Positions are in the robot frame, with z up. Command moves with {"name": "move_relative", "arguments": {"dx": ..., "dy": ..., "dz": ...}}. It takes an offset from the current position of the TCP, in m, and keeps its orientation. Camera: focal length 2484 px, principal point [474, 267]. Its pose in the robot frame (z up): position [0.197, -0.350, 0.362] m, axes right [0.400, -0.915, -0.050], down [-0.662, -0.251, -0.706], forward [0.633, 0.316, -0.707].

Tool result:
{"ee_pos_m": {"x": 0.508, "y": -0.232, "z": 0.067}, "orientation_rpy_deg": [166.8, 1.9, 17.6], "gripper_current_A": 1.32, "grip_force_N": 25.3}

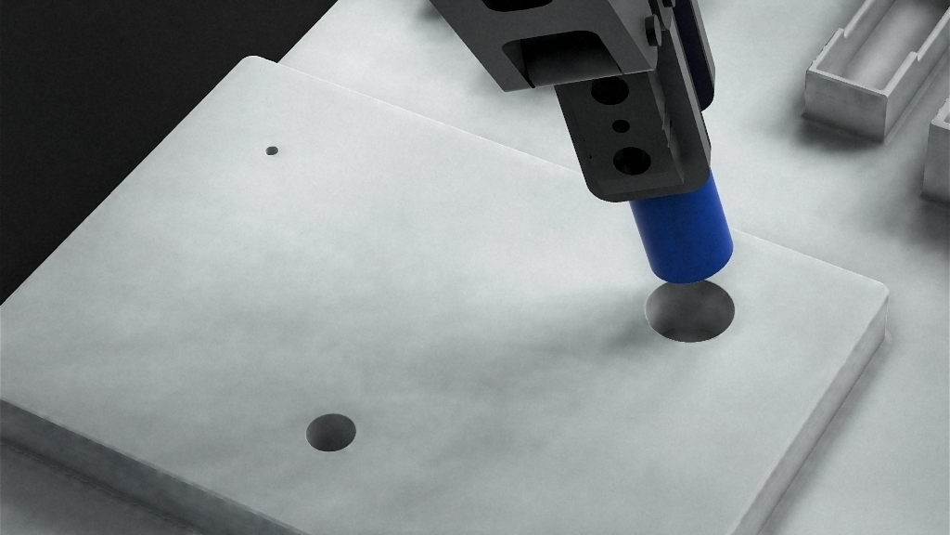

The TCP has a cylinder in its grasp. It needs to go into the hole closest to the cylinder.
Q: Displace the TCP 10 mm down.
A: {"name": "move_relative", "arguments": {"dx": 0.000, "dy": 0.000, "dz": -0.010}}

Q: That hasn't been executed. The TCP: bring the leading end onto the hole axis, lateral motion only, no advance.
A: {"name": "move_relative", "arguments": {"dx": -0.003, "dy": -0.001, "dz": 0.000}}

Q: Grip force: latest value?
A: 25.3 N
